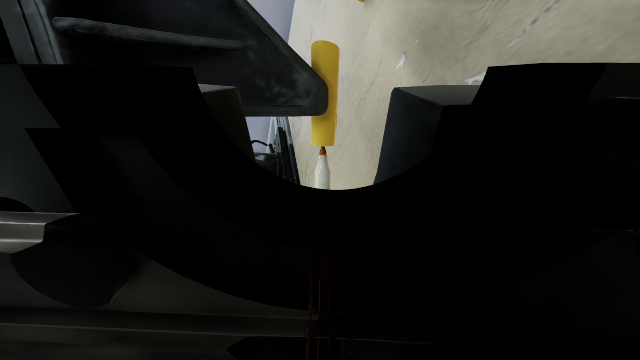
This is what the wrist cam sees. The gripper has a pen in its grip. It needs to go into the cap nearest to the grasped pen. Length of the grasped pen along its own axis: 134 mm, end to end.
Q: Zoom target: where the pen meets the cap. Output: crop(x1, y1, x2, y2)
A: crop(250, 110, 350, 210)
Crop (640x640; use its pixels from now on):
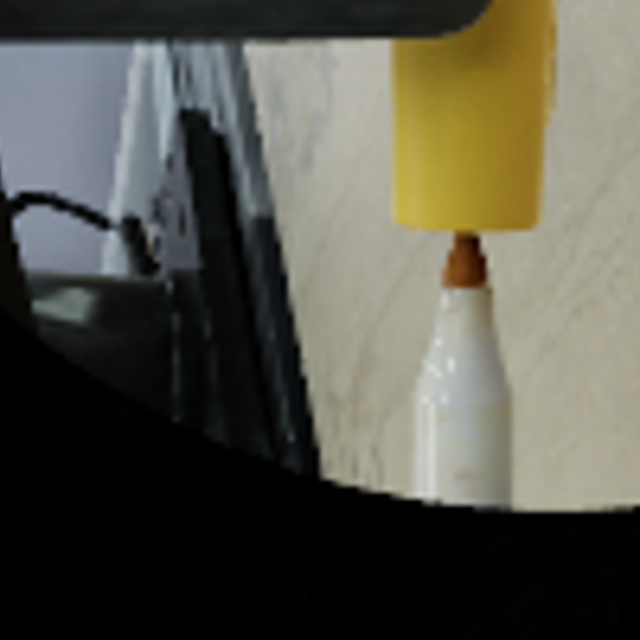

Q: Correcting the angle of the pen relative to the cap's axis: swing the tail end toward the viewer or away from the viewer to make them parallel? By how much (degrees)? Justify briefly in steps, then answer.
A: Leading end at x=467, y=224
20 mm back along its center line: x=464, y=476
If it were straight, that would be at x=461, y=475
The difference has a component of 0.9 px toward the viewer
At about 3.88 px/mm, that's 0.9 / 3.88 = 0.2 mm
Its tail end leans asin(0.2 / 20) = 1° that way, so its leading end points away from the viewer
Answer: Away, 1°

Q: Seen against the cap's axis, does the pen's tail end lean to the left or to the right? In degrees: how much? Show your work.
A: Leading end at x=467, y=224
20 mm back along its center line: x=464, y=476
If it were straight, that would be at x=461, y=475
The difference has a component of 2.2 px to the right
At about 12.52 px/mm, that's 2.2 / 12.52 = 0.2 mm
Its tail end leans asin(0.2 / 20) = 1° that way, so its leading end points to the left
Answer: Right, 1°

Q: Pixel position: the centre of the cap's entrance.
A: x=467, y=222

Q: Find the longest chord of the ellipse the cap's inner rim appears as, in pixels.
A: 127 px

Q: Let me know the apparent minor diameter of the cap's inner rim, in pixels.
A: 18 px

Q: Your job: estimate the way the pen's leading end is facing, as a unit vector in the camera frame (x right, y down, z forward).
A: [0.01, -0.96, -0.28]

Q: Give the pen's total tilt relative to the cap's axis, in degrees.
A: 1°

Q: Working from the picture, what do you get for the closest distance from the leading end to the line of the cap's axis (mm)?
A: 3.6 mm
